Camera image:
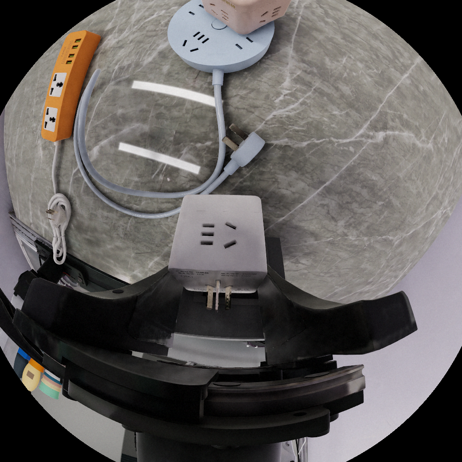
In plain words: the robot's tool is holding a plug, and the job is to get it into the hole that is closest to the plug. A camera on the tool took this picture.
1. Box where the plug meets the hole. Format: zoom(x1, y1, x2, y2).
zoom(110, 180, 280, 350)
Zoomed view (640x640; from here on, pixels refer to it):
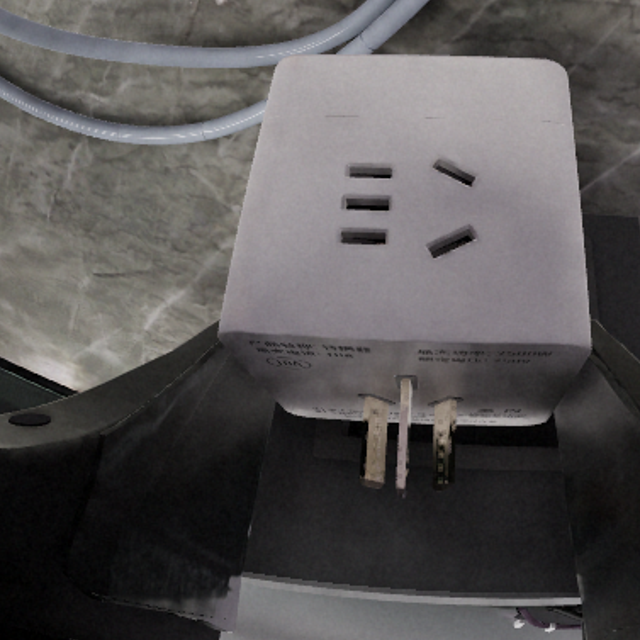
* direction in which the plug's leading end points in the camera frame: [-0.01, 0.52, 0.85]
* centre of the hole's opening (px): (467, 338)
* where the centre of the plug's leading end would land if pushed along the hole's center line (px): (419, 337)
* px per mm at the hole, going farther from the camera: 3.3
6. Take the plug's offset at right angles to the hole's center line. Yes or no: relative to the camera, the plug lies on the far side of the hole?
No
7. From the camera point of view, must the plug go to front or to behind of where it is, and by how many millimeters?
To behind, 1.3 mm
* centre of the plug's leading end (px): (421, 309)
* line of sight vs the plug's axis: 21°
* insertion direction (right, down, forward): [-0.07, 0.61, 0.79]
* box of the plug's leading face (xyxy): [298, 204, 536, 426]
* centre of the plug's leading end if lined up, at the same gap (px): (472, 310)
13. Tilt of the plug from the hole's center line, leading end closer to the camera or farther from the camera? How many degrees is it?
farther, 7°
